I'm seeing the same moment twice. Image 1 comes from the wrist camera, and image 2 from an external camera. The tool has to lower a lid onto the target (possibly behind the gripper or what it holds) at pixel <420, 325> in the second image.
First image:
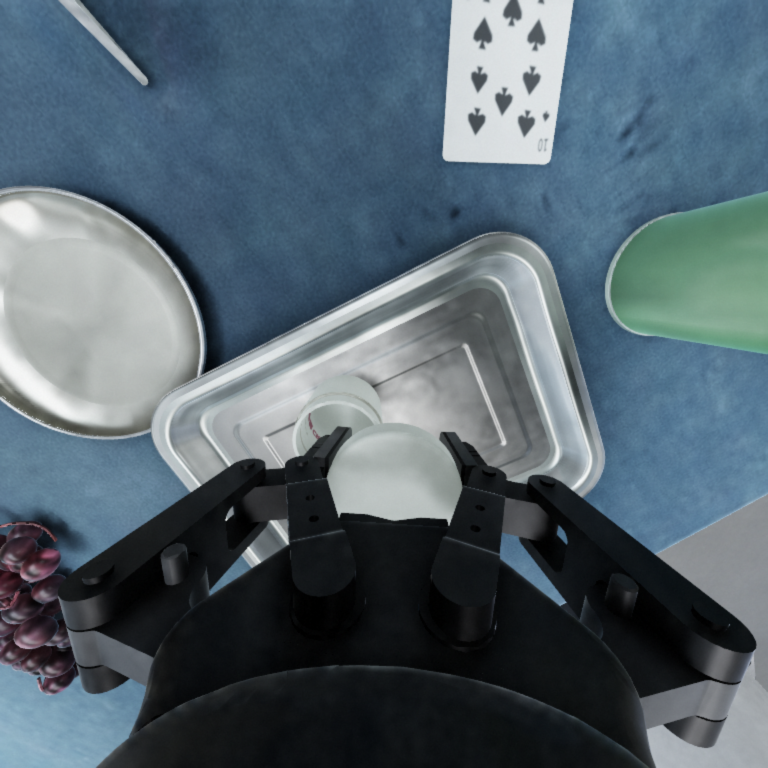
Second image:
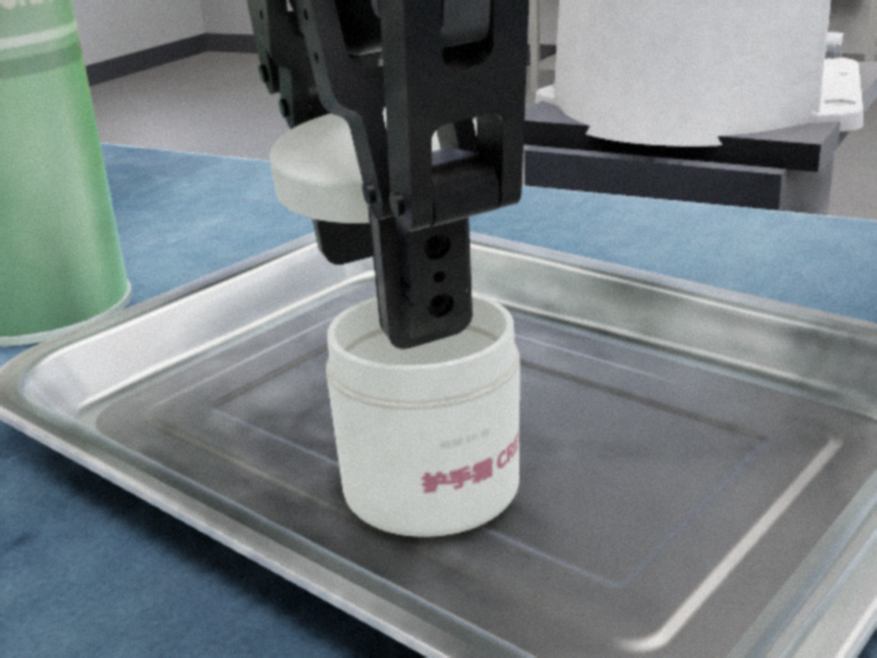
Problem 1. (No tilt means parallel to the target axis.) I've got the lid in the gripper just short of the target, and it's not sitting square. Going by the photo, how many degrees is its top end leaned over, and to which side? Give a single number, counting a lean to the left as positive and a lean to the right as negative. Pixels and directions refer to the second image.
2.0°
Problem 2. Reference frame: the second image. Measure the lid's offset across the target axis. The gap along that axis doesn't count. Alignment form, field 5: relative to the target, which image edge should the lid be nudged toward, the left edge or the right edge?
Right edge
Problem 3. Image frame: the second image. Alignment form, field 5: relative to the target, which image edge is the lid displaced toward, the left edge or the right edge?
Left edge
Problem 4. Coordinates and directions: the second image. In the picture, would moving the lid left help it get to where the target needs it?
No
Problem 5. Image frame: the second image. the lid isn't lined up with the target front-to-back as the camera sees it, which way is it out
back, away from the camera
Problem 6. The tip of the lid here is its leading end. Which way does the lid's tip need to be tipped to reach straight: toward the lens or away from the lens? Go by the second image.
Toward the lens, by 5.7°.
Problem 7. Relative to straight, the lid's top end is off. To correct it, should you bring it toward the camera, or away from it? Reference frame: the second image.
away
